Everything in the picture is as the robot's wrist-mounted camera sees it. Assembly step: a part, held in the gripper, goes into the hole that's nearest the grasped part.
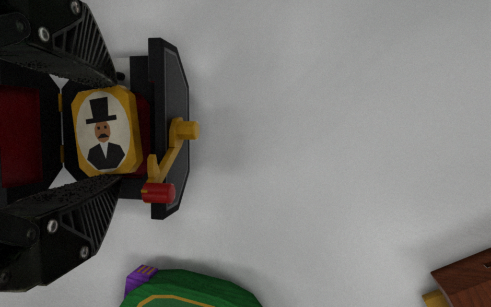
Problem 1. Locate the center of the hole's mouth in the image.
(118, 135)
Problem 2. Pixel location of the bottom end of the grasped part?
(110, 131)
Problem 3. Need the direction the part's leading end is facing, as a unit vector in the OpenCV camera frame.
[0.28, -0.06, 0.96]
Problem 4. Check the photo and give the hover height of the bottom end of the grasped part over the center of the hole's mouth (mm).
8.2
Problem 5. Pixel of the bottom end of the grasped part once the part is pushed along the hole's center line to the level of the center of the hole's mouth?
(118, 131)
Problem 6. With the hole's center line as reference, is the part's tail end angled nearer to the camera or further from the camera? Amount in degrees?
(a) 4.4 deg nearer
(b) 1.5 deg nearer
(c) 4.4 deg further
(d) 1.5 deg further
c
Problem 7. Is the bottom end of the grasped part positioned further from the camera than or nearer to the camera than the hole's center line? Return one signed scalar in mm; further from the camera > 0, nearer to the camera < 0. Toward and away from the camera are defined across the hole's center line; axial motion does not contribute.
-0.5
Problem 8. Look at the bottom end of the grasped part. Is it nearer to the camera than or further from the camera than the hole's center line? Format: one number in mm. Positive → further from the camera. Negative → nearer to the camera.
-0.5
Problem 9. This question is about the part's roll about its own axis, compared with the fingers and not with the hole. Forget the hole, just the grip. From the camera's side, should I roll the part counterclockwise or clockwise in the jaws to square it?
clockwise
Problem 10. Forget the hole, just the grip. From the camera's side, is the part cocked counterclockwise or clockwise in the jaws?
counterclockwise
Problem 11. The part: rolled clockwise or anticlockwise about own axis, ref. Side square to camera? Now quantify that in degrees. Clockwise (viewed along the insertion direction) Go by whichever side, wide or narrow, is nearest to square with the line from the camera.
6.9 deg anticlockwise
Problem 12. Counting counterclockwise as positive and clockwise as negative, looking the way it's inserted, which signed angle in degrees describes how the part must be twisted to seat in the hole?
-7.5°
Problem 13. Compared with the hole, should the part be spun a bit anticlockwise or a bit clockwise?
clockwise
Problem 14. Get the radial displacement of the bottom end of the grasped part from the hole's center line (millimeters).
2.4
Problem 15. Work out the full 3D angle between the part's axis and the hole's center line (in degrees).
4.6
